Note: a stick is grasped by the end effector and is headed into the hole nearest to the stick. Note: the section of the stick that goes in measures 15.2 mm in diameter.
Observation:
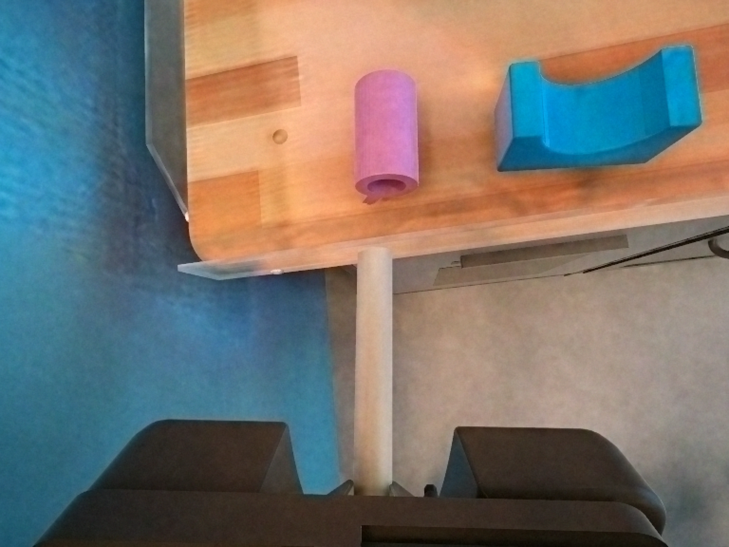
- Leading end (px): (374, 250)
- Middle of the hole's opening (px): (386, 186)
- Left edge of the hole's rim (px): (366, 187)
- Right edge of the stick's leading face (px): (392, 250)
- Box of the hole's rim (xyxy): [366, 179, 406, 193]
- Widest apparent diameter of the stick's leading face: 35 px
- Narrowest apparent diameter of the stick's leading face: 9 px
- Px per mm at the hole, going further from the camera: 0.9
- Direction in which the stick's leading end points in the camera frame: [0.02, -0.98, 0.18]
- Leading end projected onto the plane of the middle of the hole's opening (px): (374, 196)
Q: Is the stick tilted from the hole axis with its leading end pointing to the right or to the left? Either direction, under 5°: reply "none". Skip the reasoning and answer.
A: none
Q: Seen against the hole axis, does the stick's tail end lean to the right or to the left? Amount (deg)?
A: 1° left
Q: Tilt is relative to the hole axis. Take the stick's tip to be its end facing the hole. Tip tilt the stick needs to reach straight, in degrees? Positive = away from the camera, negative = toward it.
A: -3°
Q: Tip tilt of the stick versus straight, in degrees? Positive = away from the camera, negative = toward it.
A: +3°
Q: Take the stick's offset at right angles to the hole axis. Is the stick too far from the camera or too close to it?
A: Too far from the camera, by 11.0 mm.
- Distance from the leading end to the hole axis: 1.22 cm
